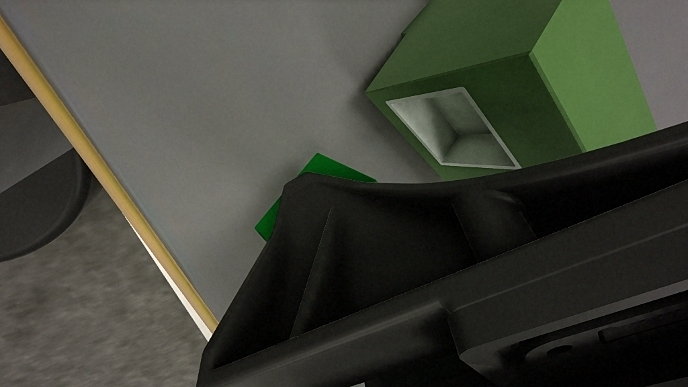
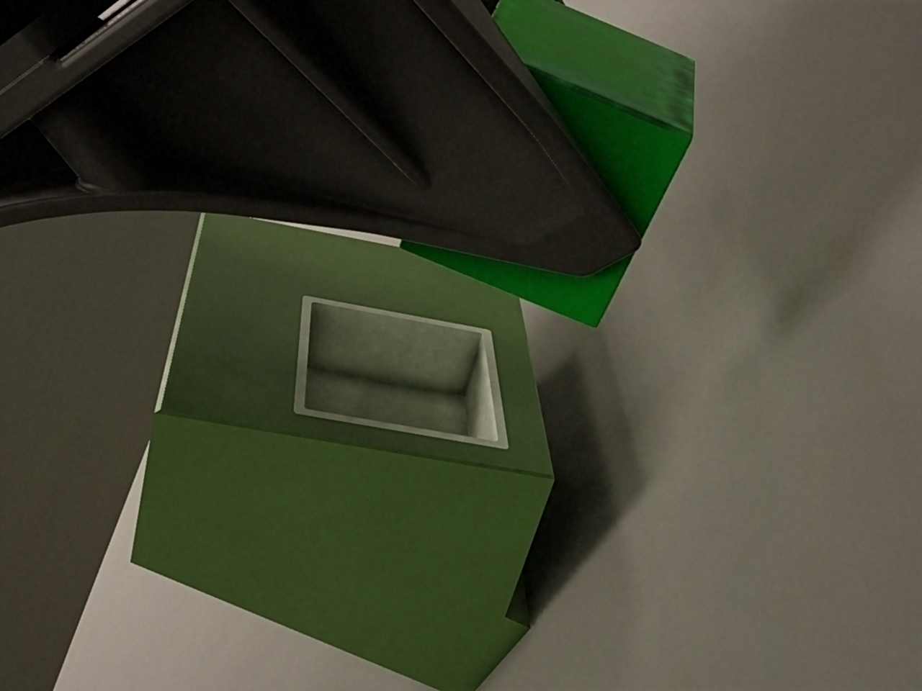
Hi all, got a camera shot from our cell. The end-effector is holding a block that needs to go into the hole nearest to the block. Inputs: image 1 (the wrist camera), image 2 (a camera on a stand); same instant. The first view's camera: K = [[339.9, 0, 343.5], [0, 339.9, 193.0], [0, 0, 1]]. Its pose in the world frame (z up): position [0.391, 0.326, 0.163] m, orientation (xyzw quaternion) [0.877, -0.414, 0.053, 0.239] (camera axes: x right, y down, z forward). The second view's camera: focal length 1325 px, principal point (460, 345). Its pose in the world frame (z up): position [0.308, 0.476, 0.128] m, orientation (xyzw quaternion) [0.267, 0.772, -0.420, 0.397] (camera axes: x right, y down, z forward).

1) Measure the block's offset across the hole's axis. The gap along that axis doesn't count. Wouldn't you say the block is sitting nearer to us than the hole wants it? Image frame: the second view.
Yes
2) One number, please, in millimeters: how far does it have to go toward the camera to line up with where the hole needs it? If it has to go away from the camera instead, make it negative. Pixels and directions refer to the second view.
-6 mm
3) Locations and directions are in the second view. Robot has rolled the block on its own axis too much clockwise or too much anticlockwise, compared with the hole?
clockwise
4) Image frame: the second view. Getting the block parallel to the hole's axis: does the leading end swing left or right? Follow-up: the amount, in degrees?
6° right
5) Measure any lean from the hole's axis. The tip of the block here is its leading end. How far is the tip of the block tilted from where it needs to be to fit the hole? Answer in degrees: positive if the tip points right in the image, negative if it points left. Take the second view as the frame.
-6°
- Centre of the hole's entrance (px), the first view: (450, 133)
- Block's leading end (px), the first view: (369, 193)
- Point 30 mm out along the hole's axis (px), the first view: (412, 194)
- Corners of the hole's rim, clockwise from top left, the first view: (390, 104), (462, 91), (516, 166), (441, 162)
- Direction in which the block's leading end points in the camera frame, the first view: [0.62, -0.77, 0.13]
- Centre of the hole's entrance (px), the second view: (400, 368)
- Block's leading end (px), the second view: (511, 242)
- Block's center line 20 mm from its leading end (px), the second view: (552, 149)
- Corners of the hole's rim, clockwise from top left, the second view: (311, 301), (483, 333), (498, 441), (304, 408)
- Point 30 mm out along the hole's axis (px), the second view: (435, 240)
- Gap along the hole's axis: 37 mm
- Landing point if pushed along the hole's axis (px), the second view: (462, 402)
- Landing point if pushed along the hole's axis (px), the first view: (416, 121)
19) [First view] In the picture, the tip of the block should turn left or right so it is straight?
left
